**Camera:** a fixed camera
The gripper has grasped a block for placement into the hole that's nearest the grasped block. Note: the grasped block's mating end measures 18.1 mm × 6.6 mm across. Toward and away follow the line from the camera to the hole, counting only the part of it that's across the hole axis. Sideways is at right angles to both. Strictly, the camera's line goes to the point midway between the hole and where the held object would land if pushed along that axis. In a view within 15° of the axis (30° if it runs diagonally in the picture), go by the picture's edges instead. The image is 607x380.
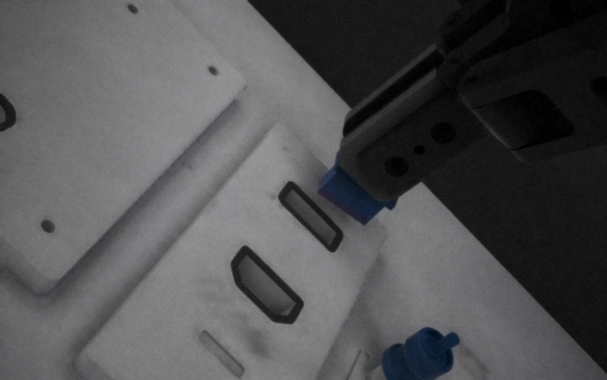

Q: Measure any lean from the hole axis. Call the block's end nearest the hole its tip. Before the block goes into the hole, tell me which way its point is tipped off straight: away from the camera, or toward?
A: Toward
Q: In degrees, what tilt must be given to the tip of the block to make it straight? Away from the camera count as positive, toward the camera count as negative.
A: +4.5°
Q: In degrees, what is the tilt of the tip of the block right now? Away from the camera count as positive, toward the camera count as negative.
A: -4.5°
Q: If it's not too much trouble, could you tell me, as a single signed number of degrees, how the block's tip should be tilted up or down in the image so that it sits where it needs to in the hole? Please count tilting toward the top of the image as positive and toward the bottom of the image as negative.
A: +6.0°
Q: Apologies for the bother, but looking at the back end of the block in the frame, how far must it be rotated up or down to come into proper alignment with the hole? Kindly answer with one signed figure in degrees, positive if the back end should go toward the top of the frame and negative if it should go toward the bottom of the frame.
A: -6.0°
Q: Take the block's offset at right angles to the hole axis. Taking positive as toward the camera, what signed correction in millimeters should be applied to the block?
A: +5.5 mm
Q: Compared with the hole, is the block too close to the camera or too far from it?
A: Too far
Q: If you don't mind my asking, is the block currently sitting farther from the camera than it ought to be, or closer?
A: farther
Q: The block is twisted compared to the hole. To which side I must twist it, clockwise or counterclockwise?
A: Clockwise
